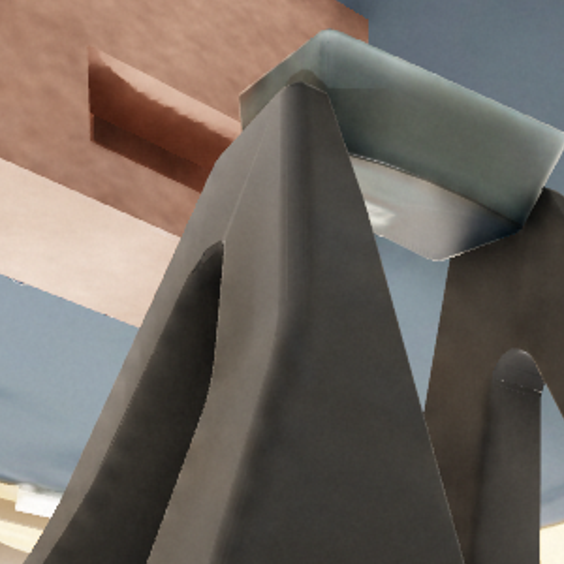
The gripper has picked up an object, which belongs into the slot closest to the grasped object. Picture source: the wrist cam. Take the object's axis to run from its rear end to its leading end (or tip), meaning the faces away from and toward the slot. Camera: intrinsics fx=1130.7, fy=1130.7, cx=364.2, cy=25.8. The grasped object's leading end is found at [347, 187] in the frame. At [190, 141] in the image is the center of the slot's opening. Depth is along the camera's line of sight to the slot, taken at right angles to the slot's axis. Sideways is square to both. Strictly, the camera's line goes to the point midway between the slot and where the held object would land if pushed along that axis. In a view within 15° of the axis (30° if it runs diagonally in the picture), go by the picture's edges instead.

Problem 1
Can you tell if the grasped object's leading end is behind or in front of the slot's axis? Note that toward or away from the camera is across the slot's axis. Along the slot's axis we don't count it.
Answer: in front

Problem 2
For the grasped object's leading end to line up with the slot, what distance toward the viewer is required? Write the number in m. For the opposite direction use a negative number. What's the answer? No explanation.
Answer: -0.0087

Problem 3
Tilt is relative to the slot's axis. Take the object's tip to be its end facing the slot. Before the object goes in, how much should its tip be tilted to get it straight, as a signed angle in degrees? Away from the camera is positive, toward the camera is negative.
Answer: -13°

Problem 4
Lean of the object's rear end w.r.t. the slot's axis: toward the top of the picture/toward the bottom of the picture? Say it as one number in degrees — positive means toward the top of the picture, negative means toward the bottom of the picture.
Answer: -1
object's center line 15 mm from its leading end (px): [434, 134]
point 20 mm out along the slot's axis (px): [294, 56]
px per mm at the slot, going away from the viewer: 6.1
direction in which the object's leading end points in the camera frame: [-0.53, 0.42, 0.73]
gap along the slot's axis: 0.0223 m
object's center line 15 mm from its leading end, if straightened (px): [451, 117]
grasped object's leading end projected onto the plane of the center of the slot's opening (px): [218, 274]
